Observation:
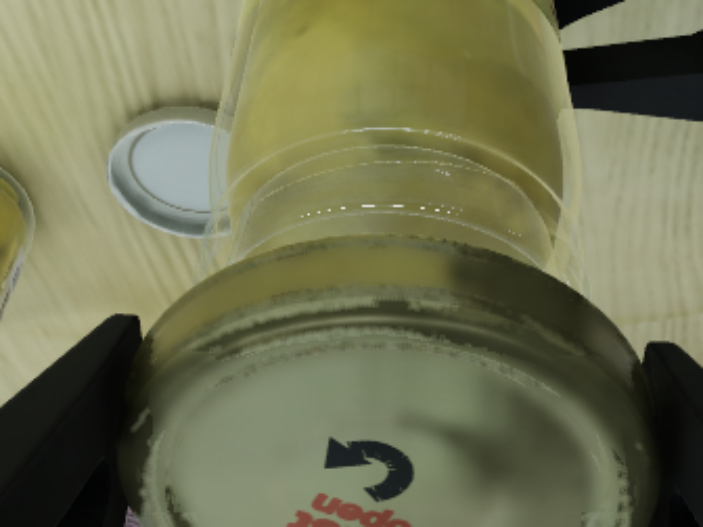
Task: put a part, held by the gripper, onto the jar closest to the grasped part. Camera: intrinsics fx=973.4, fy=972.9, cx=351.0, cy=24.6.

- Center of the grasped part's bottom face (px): (386, 426)
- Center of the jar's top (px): (389, 336)
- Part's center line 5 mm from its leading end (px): (385, 468)
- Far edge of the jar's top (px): (386, 441)
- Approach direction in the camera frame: [0.05, -0.61, 0.79]
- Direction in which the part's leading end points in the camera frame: [0.05, -0.50, 0.86]
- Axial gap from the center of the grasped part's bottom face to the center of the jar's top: 18.4 mm
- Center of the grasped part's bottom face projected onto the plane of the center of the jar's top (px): (390, 287)

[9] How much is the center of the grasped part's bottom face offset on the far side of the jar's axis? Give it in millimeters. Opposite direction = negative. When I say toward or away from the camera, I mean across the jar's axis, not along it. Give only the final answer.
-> -10.1

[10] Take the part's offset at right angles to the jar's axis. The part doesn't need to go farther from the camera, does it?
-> Yes, it does.

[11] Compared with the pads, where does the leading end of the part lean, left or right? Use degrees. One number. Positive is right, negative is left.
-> -0.2

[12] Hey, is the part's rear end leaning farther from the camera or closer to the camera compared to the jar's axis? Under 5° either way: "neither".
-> Closer

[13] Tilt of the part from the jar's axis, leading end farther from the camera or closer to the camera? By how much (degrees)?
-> Farther, 7.3°
